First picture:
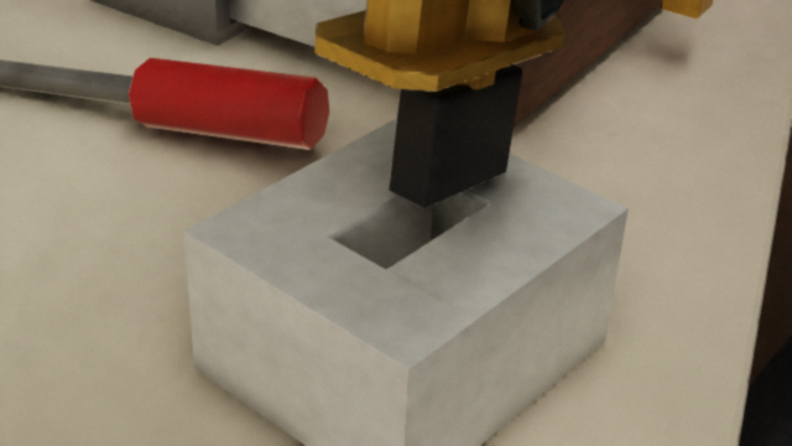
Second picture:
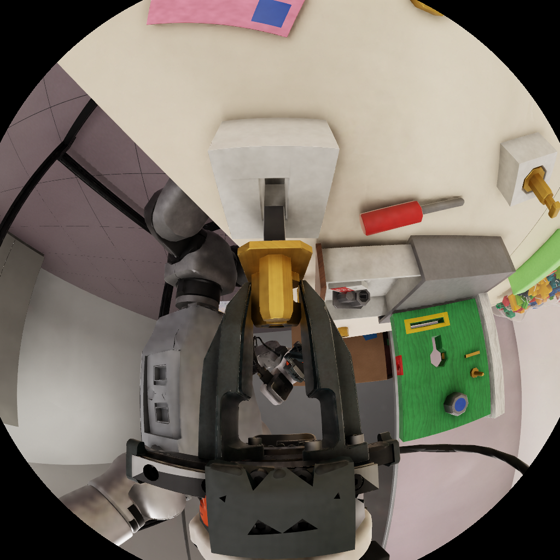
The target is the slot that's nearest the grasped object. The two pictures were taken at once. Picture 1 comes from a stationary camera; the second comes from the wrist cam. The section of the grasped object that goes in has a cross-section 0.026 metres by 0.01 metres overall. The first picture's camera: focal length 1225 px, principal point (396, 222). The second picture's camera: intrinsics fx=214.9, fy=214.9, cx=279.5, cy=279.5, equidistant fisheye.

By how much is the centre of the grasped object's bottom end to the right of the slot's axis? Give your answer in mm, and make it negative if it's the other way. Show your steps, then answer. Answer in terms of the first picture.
Leading end at (448, 183), slot at (411, 218)
Gap along the axis ≈ 3.5 mm
Pushed straight in, it lands at (447, 198)
Its miss has a component of 34.3 px to the right
Scale that way ≈ 5.15 px/mm
Offset = 34.3 / 5.15 = 6.7 mm
=> 6.7
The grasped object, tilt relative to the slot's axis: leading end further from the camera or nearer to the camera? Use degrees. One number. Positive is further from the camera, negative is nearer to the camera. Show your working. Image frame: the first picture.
Leading end at (448, 183)
30 mm back along its center line: (468, 38)
If it were straight, that would be at (458, 44)
The difference has a component of 7.8 px further from the camera
At about 2.44 px/mm, that's 7.8 / 2.44 = 3.2 mm
Its rear end leans asin(3.2 / 30) = 6° that way, so its leading end points nearer to the camera
=> -6
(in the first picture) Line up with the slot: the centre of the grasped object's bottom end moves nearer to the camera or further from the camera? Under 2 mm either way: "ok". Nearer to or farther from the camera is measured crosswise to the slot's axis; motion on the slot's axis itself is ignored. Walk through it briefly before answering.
The first picture: leading end at (448, 183), slot at (411, 218)
The second picture: leading end at (274, 219), slot at (274, 201)
Let g be the gap along the axis, d the offset away from the first picture's camera, and s the offset to the right in the first picture
s ≈ 6.7 mm
In the first picture it looks 7.3 mm out along the axis: 0.83 g + 0.56 d - 0.01 s = 7.3
In the second picture it looks -0.2 mm across the axis (right is positive): 0.63 d - 0.77 s = -0.2
Solving: g = 3.6 mm, d = 7.9 mm
=> nearer
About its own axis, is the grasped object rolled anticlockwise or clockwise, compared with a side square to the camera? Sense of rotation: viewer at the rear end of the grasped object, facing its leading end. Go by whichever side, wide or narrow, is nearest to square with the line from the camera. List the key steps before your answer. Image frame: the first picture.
Across its leading end, its midline runs from (428, 174) to (468, 193)
Square to the camera, that would run from (422, 179) to (473, 186)
So it's rolled about 36° clockwise
=> clockwise
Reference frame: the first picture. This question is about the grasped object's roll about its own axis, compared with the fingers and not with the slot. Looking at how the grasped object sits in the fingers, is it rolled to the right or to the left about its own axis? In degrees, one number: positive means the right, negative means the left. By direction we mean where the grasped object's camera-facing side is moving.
-1
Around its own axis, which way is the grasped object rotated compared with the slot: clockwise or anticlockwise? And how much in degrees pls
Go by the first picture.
1 deg clockwise
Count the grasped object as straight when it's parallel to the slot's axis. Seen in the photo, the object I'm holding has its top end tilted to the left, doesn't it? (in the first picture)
No
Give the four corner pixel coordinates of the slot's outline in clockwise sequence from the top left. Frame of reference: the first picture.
(330, 236), (433, 175), (488, 202), (386, 267)
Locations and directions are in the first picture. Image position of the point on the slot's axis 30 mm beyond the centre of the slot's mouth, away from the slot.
(418, 79)
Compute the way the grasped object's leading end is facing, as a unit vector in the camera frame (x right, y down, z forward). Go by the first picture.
[-0.10, 0.87, 0.48]
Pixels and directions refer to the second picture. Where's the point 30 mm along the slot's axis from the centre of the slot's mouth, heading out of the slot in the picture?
(274, 248)
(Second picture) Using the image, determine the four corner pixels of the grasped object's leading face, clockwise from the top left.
(263, 204), (283, 204), (282, 231), (265, 231)
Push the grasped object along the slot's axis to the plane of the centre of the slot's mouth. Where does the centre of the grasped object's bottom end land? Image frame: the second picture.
(274, 214)
